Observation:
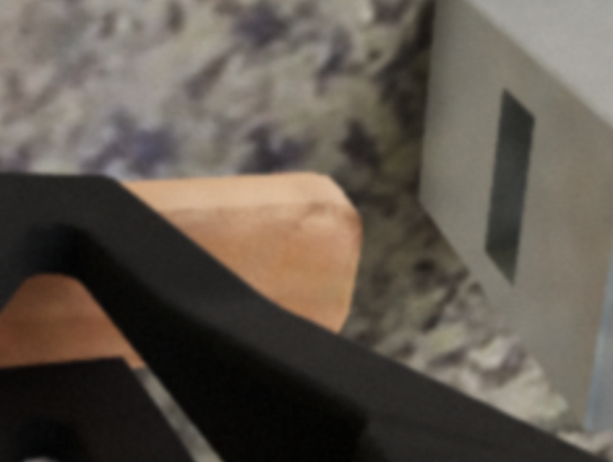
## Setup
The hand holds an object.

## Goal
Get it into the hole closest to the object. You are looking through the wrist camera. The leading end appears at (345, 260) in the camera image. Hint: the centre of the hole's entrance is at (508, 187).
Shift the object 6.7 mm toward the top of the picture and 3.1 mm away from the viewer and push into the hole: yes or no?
No. Tilt the object's rear end 6 deg away from the viewer, pivoting on its leading end. Turn it 3 deg anticlockwise, as seen from its rear end. Then make that move, and slide it straight in.

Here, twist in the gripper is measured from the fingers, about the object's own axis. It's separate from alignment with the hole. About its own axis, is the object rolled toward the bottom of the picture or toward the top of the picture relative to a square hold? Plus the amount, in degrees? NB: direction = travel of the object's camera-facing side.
1 deg down
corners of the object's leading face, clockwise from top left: (347, 182), (367, 211), (344, 336), (325, 304)
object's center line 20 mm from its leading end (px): (180, 272)
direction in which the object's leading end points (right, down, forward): [0.96, -0.02, 0.26]
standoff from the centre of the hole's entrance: 22.5 mm
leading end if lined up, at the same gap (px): (331, 203)
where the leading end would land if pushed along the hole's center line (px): (526, 242)
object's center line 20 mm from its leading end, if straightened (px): (176, 276)
